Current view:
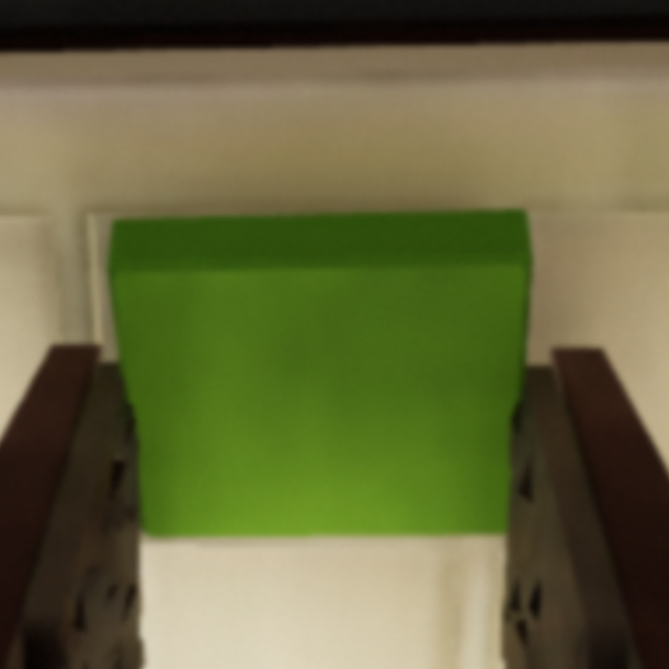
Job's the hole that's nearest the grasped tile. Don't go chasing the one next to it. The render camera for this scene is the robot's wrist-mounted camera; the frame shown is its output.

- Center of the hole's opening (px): [283, 374]
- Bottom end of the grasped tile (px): [322, 361]
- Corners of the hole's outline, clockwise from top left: [83, 205], [486, 210], [467, 530], [104, 519]
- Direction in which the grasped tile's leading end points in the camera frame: [0.06, -0.72, 0.69]
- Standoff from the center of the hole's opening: 5 mm
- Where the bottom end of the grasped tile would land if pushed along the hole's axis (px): [324, 321]
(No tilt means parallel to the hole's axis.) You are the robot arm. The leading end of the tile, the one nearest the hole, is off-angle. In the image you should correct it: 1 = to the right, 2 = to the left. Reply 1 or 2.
1
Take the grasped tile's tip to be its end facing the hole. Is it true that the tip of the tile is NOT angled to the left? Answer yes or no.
no
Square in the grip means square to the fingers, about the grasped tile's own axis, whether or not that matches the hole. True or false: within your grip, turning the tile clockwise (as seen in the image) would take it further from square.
False
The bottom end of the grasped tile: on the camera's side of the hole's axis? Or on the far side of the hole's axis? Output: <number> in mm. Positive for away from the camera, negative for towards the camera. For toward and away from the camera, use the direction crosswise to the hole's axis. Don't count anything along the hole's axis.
-5
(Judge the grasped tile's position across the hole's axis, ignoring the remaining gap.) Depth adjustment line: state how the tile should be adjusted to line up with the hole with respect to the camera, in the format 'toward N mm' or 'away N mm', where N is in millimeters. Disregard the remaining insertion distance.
away 5 mm
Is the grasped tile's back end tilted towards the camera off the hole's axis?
No
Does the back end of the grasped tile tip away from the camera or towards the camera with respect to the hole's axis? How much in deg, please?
Away, 12 degrees
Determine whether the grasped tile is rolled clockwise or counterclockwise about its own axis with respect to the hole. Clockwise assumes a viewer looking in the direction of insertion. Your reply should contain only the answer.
Counterclockwise
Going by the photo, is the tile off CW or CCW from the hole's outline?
It's off 2° CCW.
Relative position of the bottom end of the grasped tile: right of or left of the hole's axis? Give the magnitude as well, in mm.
Right, 3 mm
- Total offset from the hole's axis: 5 mm
